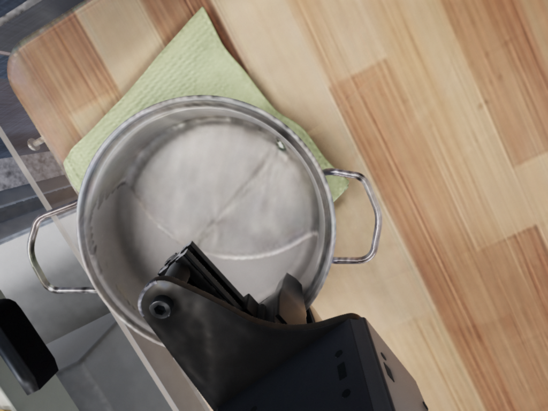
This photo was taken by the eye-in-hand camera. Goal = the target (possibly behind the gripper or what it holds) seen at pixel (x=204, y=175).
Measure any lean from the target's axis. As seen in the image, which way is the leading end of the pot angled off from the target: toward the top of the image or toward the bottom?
bottom
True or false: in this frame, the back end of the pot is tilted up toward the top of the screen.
True
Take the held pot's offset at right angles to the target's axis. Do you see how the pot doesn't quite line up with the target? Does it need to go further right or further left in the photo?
It needs to go further left.
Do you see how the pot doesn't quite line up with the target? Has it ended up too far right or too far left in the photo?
It's ended up too far right.
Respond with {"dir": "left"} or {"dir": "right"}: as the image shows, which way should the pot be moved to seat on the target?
{"dir": "left"}
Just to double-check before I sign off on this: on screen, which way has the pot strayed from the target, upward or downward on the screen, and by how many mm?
Downward, 14.9 mm
